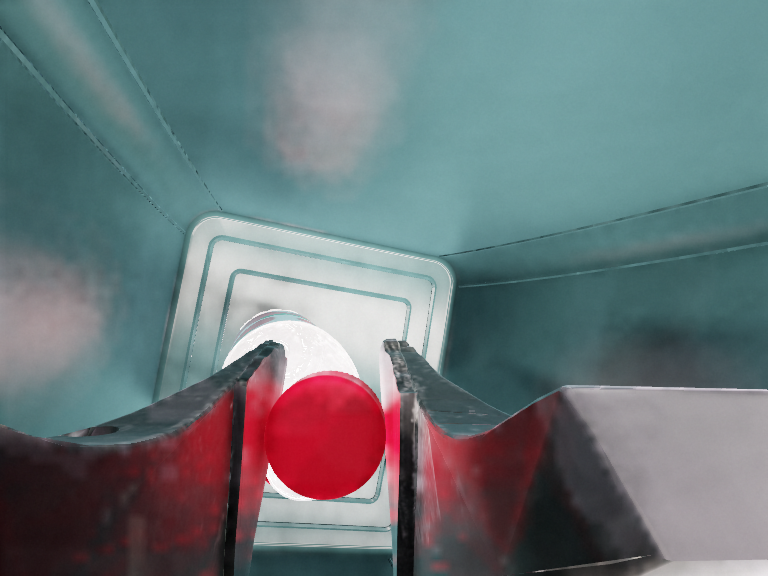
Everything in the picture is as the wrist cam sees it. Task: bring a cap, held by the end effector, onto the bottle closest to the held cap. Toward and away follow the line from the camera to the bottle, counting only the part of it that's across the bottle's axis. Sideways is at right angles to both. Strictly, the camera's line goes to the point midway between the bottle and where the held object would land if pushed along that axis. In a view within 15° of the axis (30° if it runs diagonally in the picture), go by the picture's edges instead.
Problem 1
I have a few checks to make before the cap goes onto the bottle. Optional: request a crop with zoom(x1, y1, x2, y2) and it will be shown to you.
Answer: zoom(160, 266, 470, 576)
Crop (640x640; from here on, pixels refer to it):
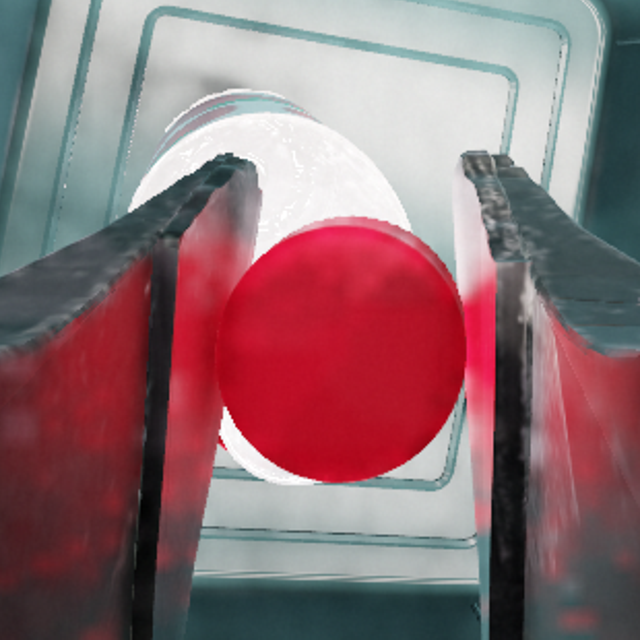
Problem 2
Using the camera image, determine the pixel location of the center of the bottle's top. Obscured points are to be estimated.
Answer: (305, 398)
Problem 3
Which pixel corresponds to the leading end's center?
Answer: (350, 332)
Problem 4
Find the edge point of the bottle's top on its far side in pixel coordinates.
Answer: (336, 478)
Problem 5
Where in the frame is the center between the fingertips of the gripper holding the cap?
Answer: (353, 131)
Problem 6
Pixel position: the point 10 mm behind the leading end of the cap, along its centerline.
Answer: (342, 348)
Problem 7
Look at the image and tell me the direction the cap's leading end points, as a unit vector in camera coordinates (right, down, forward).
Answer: [-0.02, 0.09, 1.00]
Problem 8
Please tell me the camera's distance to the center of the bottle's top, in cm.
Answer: 14.5 cm
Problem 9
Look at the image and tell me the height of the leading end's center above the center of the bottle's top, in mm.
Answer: 5.7 mm
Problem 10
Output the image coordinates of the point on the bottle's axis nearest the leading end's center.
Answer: (310, 413)
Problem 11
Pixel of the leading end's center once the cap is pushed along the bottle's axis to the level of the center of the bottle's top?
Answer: (344, 321)
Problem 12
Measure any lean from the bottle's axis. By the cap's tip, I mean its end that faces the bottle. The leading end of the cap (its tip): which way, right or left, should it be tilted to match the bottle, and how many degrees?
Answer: Left, 11°
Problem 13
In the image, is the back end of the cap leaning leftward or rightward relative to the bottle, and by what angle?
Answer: Leftward, 11°
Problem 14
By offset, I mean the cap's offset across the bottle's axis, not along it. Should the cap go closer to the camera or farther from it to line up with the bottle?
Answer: Farther
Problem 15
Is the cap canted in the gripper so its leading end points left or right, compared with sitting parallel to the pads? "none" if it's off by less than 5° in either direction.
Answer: none
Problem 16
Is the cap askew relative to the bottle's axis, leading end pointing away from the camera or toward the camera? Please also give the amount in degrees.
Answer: away, 10°
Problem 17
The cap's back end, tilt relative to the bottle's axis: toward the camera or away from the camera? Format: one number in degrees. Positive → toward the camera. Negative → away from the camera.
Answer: 10
